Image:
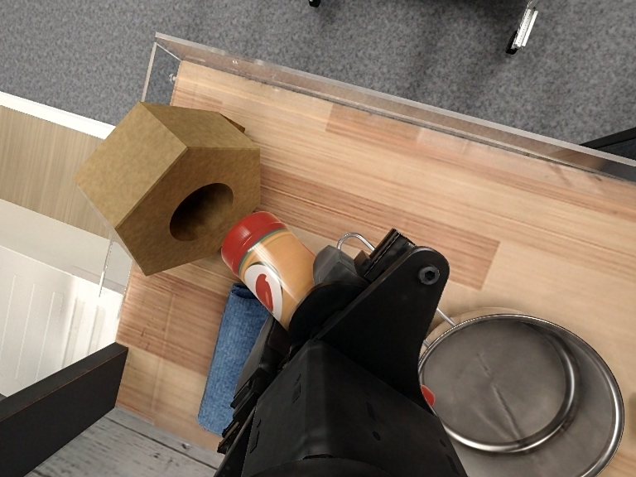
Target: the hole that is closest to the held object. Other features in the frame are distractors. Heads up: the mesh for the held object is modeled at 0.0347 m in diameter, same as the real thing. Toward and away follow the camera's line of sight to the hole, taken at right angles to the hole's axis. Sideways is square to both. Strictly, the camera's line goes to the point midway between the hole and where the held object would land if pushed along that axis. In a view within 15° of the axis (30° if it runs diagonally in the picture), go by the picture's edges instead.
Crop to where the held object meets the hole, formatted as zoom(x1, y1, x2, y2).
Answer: zoom(130, 110, 340, 320)
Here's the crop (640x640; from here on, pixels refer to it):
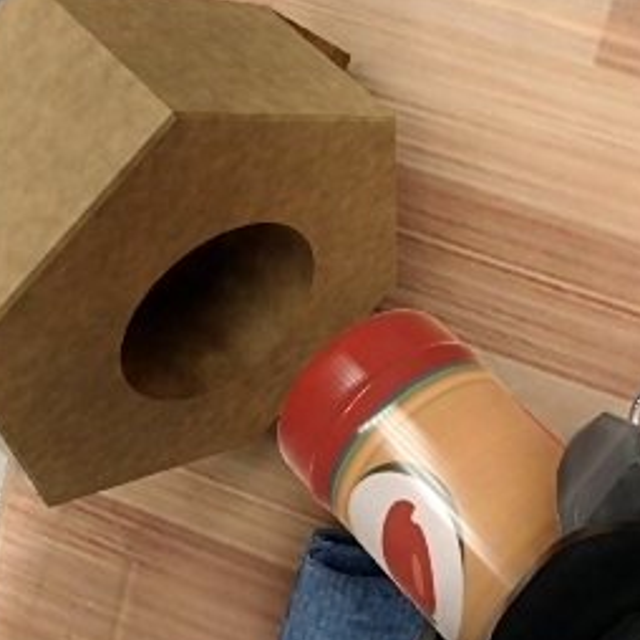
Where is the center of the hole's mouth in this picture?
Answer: (224, 314)
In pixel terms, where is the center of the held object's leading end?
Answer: (355, 381)
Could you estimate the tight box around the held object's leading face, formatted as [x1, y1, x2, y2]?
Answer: [272, 304, 429, 454]
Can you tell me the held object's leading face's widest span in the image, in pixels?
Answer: 192
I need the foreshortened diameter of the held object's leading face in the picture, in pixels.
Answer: 100
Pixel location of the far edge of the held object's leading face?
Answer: (386, 415)
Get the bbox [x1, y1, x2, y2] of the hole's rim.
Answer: [120, 223, 313, 400]
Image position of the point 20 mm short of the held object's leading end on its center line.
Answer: (431, 459)
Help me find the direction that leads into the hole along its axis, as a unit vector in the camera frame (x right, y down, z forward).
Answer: [-0.71, -0.64, 0.29]
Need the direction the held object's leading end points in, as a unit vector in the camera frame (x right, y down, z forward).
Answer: [-0.69, -0.62, 0.38]
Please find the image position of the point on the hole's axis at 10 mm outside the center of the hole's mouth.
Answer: (262, 353)
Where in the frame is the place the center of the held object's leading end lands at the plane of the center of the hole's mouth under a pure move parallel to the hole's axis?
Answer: (278, 306)
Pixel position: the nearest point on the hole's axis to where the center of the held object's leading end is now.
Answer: (303, 395)
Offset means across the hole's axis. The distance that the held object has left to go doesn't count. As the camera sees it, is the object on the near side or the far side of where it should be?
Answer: the far side
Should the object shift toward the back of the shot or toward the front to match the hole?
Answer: Toward the front
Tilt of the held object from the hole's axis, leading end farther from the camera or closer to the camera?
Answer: farther
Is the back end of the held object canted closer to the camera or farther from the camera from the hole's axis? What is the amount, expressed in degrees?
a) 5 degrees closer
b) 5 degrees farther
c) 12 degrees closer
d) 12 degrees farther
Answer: a
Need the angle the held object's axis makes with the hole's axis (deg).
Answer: 5
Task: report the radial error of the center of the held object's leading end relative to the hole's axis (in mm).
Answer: 11.8
